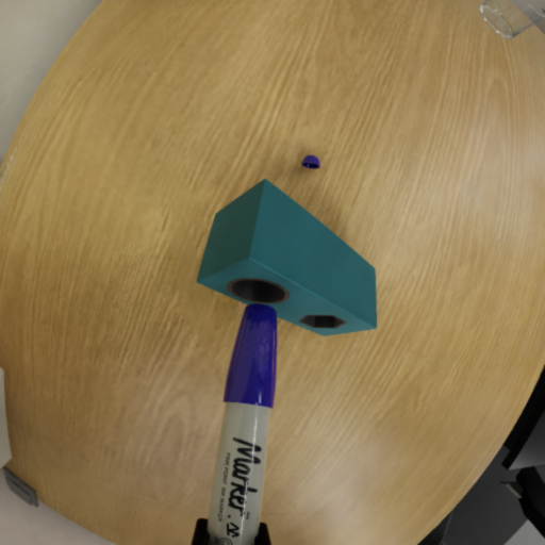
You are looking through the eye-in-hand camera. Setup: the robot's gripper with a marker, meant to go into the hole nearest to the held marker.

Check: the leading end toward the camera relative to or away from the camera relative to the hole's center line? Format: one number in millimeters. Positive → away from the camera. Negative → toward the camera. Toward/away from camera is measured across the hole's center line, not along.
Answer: 6

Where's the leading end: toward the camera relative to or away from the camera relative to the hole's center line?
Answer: Away

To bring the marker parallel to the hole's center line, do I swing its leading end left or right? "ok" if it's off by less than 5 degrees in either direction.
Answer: ok

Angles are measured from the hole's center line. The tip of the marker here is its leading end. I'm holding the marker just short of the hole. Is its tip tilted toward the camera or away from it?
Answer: Away from the camera.

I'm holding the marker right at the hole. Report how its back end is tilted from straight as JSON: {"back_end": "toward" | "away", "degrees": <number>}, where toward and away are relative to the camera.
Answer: {"back_end": "toward", "degrees": 6.6}
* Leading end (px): (260, 310)
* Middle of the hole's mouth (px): (258, 292)
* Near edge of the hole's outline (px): (259, 280)
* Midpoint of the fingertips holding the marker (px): (230, 537)
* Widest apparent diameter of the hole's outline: 55 px
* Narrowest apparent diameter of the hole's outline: 21 px
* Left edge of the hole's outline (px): (231, 287)
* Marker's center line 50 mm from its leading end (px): (246, 418)
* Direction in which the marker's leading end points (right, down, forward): [0.10, -0.83, 0.55]
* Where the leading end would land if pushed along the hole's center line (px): (262, 297)
